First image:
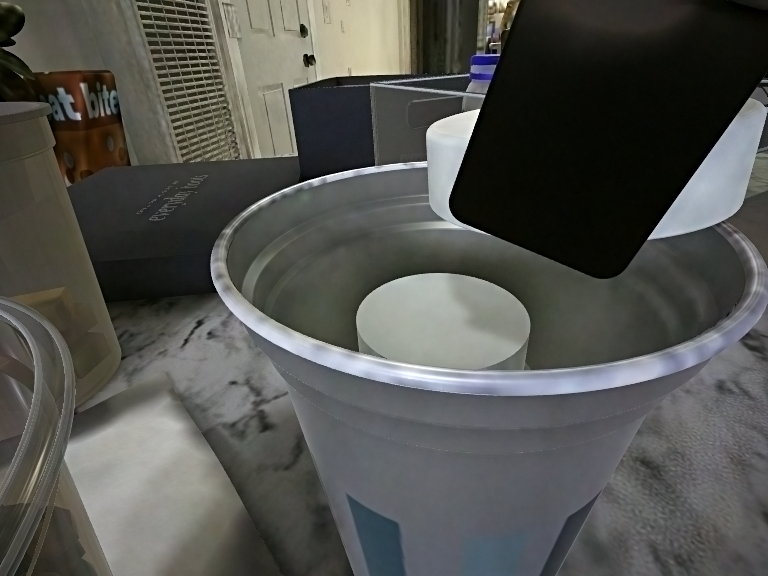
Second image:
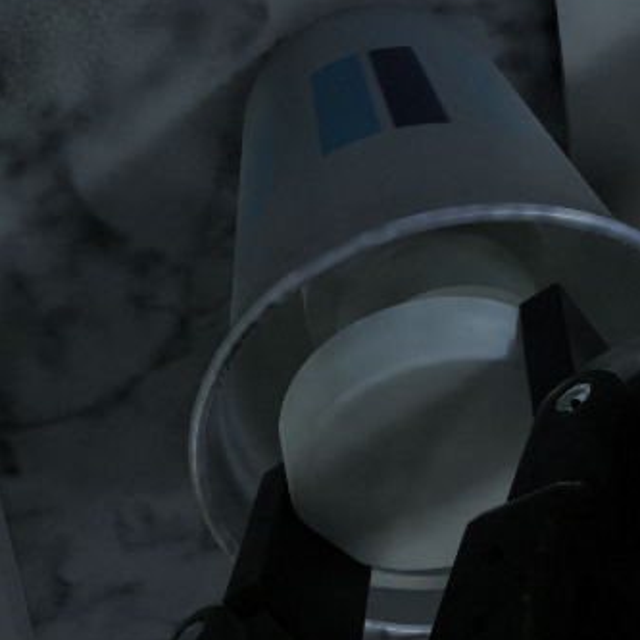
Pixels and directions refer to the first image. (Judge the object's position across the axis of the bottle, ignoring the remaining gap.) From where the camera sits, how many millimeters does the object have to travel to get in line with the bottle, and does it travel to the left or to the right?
21.8 mm, to the left

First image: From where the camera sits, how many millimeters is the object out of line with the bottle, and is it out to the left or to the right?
21.8 mm, to the right

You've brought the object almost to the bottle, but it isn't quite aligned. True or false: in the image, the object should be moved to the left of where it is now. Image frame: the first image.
True

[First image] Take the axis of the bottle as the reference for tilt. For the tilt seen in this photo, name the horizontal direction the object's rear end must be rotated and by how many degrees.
Right, 4°

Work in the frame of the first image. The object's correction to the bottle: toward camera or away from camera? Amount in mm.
Away from camera, 6.4 mm.

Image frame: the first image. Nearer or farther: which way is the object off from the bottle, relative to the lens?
Nearer

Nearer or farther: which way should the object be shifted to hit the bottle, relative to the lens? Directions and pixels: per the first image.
Farther
